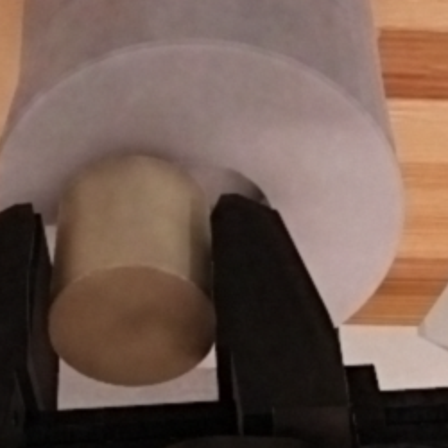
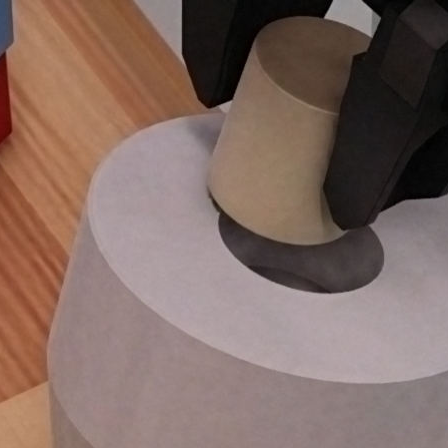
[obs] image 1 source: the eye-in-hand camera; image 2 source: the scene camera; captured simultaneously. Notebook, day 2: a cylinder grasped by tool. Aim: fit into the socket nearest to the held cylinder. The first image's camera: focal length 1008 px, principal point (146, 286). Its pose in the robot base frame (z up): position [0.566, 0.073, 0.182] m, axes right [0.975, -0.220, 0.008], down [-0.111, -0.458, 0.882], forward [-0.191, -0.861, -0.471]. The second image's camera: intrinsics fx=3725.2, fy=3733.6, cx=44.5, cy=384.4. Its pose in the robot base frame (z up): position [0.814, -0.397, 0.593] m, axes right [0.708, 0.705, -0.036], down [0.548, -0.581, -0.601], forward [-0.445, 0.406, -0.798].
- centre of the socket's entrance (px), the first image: (193, 227)
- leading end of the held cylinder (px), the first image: (134, 216)
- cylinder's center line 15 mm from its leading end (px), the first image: (133, 270)
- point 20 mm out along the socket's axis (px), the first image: (188, 301)
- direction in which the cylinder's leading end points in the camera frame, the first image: [0.00, -0.67, 0.74]
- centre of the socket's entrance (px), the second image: (301, 239)
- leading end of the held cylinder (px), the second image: (280, 194)
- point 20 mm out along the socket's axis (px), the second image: (330, 148)
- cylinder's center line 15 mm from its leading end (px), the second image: (305, 129)
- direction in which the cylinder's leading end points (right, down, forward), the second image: [-0.25, 0.72, 0.64]
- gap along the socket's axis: 1 mm
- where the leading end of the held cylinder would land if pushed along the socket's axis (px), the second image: (279, 201)
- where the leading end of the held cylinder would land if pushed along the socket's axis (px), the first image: (135, 212)
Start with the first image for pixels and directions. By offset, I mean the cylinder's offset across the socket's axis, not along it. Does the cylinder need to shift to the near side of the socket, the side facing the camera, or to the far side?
far
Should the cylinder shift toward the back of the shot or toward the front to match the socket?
Toward the back
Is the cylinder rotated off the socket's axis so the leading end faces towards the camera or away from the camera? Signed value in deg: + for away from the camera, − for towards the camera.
1
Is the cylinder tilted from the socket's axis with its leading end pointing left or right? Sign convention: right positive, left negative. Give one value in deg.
-4
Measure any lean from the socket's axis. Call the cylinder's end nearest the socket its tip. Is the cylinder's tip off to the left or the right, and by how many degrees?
The left, 4°
